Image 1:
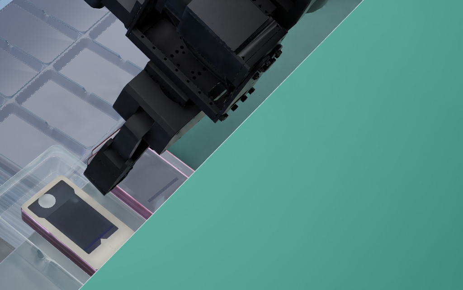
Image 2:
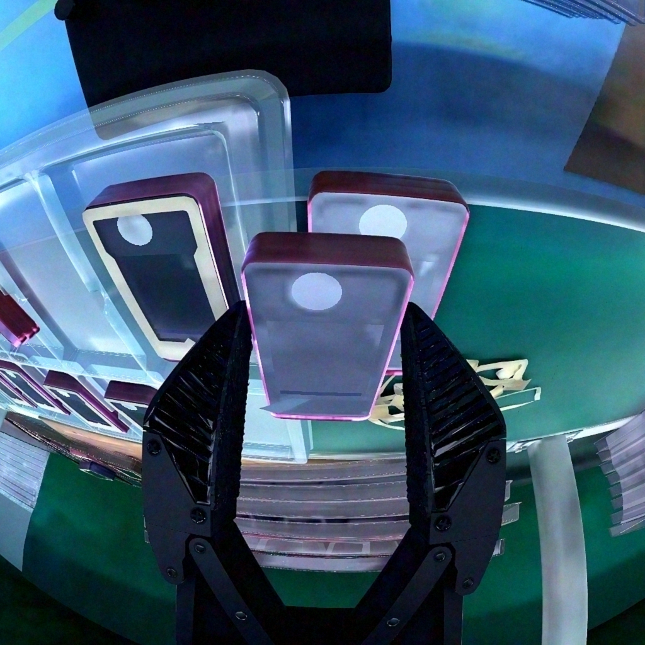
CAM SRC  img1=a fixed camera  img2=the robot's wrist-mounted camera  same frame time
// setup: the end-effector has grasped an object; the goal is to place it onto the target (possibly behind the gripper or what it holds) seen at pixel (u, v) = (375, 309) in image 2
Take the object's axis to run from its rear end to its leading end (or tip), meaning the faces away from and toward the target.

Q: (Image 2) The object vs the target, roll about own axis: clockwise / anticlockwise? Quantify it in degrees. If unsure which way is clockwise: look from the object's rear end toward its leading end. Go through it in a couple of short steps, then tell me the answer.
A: Across its leading end, its midline runs from [264, 336] to [382, 340]
Matched to the target, that would run from [264, 336] to [382, 341]
So it's rolled about 0°
=> 0°
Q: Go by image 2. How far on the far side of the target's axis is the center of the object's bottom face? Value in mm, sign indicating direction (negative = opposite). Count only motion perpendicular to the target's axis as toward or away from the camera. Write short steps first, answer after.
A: Image 2: leading end at [323, 338], target at [375, 309]
Image 1: leading end at [147, 189], target at [149, 166]
Let g be the gap along the axis, d the offset away from image 2's camera, and s the offset to the right in image 2
s ≈ -21.9 mm
In image 2 it looks 10.6 mm out along the axis: 0.74 g + 0.67 d + 0.08 s = 10.6
In image 1 it looks -19.9 mm out along the axis: 0.61 g - 0.47 d + 0.64 s = -19.9
Solving: g = 2.5 mm, d = 15.7 mm
=> 15.7
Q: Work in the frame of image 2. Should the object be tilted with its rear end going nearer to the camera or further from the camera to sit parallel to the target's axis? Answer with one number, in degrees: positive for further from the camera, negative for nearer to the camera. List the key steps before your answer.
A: Leading end at [323, 338]
10 mm back along its center line: [323, 357]
If it were straight, that would be at [322, 358]
The difference has a component of 0.5 px nearer to the camera
At about 1.36 px/mm, that's 0.5 / 1.36 = 0.4 mm
Its rear end leans asin(0.4 / 10) = 2° that way, so its leading end points further from the camera
=> 2
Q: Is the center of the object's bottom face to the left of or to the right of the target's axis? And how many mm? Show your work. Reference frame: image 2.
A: Leading end at [323, 338], target at [375, 309]
Gap along the axis ≈ 2.5 mm
Pushed straight on, it lands at [323, 334]
Its miss has a component of 52.3 px to the left
Scale that way ≈ 2.39 px/mm
Offset = 52.3 / 2.39 = 21.9 mm
=> left, 21.9 mm
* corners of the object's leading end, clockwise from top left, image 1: [84, 172], [125, 141], [211, 205], [170, 240]
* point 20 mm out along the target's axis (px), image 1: [149, 153]
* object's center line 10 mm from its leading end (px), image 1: [147, 182]
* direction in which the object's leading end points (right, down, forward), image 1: [-0.06, 0.65, 0.76]
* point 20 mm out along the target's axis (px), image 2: [379, 350]
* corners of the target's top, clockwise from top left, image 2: [310, 188], [478, 206], [408, 376], [309, 372]
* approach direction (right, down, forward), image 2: [0.04, -0.76, 0.65]
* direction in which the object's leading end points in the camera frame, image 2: [0.02, -0.74, 0.68]
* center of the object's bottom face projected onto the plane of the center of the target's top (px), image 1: [147, 190]
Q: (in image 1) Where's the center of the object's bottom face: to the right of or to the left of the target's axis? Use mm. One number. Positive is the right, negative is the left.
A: -0.5
